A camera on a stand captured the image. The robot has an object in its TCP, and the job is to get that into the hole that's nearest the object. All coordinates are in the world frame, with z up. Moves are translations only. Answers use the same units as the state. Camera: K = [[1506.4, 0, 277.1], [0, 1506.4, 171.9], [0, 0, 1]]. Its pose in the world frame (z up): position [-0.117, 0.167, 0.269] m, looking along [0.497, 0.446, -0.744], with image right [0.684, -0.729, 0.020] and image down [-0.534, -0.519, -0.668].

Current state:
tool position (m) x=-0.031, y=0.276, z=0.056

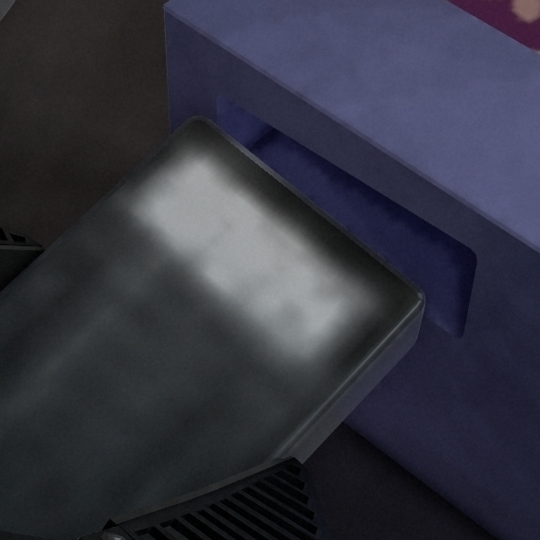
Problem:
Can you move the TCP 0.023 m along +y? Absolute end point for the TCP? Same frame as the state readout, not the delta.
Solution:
x=-0.031, y=0.299, z=0.056
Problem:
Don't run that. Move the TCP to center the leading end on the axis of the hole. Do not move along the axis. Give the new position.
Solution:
x=-0.031, y=0.277, z=0.050
